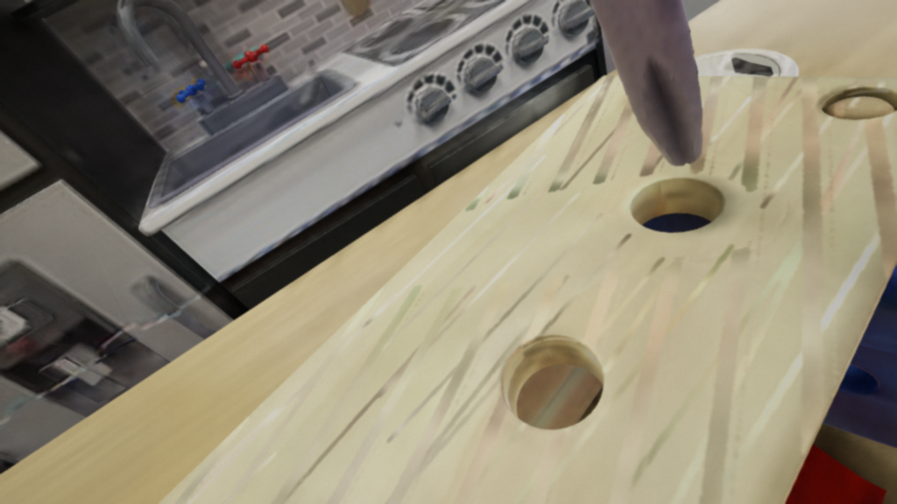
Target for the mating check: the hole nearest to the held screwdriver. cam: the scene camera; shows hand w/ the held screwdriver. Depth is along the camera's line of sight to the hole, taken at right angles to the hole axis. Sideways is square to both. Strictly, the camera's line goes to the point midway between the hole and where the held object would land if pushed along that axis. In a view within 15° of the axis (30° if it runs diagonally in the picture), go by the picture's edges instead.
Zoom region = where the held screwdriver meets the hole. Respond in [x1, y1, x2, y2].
[490, 0, 820, 330]
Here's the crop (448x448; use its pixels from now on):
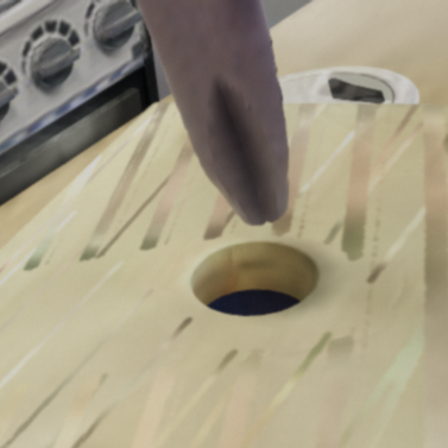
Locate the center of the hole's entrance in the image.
(251, 276)
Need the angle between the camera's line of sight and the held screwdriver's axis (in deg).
48°
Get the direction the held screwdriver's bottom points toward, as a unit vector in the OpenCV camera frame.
[0.57, 0.57, 0.60]
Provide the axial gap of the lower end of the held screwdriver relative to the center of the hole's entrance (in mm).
8.7 mm
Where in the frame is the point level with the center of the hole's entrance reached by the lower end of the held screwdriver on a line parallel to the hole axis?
(265, 268)
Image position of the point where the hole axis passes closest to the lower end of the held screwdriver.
(250, 223)
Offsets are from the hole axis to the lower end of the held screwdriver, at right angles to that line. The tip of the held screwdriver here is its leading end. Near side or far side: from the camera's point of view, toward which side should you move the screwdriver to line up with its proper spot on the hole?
Near side
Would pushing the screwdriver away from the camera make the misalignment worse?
Yes
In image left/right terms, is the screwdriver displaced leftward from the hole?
No
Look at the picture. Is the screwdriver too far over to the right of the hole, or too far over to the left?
right
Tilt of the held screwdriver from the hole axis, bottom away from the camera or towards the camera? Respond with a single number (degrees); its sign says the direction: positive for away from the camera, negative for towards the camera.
7
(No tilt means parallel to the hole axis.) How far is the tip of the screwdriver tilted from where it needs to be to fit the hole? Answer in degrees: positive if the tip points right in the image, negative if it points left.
+11°
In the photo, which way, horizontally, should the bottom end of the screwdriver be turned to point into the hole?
Left
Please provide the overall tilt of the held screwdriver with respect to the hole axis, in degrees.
13°
